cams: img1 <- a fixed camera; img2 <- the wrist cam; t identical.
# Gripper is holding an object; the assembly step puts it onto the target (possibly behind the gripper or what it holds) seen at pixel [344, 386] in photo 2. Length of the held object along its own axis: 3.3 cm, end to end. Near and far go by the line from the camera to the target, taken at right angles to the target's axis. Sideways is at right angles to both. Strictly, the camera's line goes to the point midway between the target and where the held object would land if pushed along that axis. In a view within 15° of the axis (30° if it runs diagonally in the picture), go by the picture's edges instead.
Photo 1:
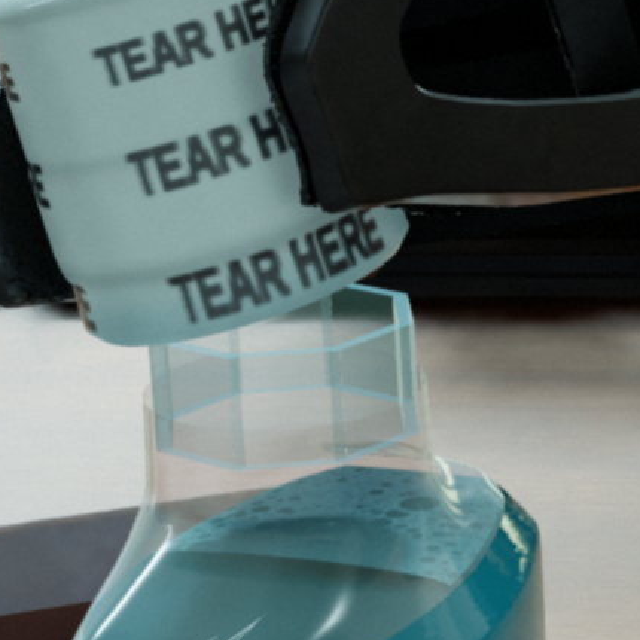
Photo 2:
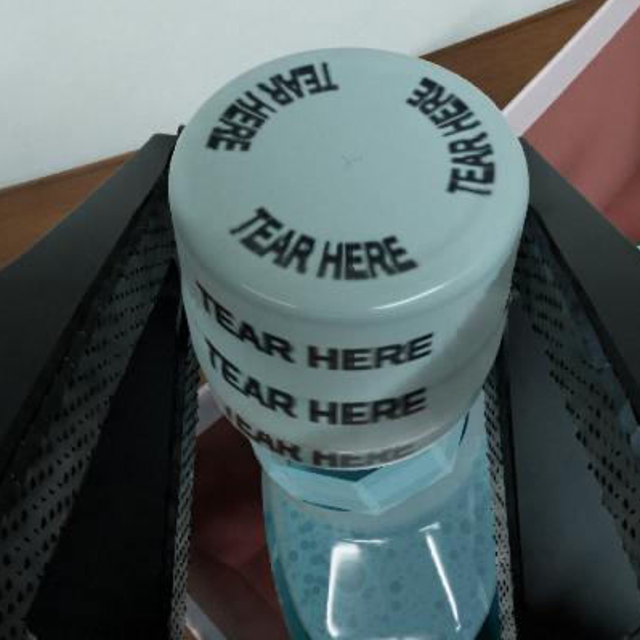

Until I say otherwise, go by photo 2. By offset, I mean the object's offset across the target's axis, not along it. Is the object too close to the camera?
No.
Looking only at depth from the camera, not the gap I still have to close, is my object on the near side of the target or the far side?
It's on the far side.
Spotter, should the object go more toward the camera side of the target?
Yes
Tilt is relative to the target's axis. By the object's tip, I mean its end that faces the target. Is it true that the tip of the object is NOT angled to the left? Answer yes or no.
no
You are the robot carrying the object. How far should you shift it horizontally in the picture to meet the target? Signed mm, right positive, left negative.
-2.5 mm
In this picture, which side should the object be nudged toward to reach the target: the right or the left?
It should be nudged toward the left.
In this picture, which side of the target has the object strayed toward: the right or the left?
It has strayed toward the right.
